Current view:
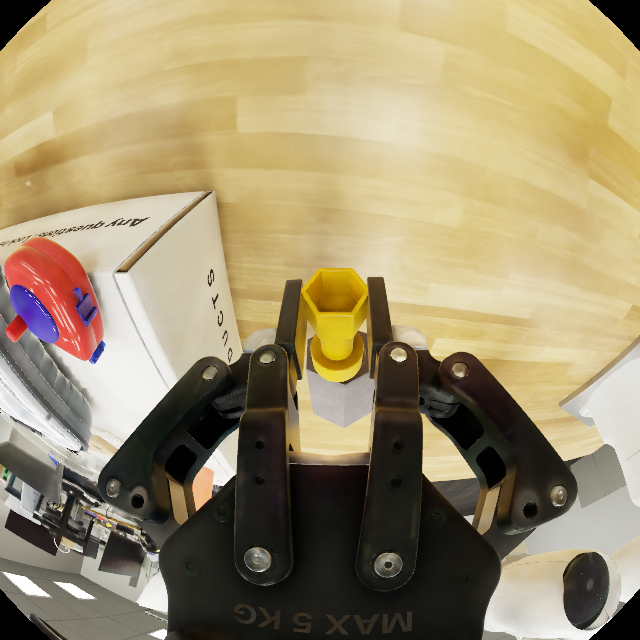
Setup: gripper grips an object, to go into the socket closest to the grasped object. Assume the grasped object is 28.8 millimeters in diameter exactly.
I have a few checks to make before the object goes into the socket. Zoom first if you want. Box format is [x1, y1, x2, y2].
[210, 200, 470, 460]
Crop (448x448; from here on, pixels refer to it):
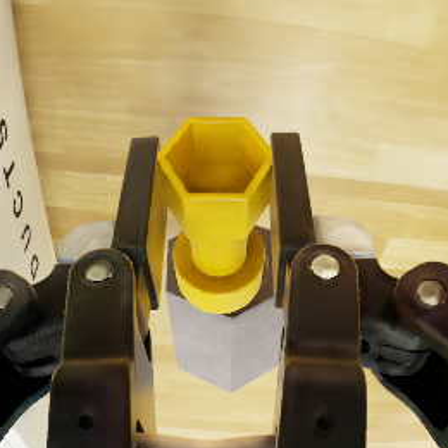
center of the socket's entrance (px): (228, 261)
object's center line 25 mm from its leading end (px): (218, 239)
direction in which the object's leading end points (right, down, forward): [0.06, 0.54, 0.84]
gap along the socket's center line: 7.3 mm
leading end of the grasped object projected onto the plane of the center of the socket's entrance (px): (219, 288)
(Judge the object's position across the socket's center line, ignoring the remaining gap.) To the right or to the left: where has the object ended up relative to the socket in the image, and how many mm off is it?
To the left, 3.2 mm
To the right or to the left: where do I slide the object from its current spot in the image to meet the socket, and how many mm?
To the right, 3.2 mm
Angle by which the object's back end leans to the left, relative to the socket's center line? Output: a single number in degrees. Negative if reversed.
-0.4
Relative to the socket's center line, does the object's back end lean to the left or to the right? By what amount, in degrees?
0.4° right
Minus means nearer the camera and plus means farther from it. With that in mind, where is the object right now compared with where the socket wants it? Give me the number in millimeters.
-12.5 mm
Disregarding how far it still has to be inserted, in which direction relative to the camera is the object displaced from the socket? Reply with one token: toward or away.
toward
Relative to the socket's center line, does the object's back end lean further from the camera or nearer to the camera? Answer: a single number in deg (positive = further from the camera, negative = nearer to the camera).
-15.5
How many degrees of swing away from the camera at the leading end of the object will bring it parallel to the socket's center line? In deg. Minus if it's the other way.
-15.5
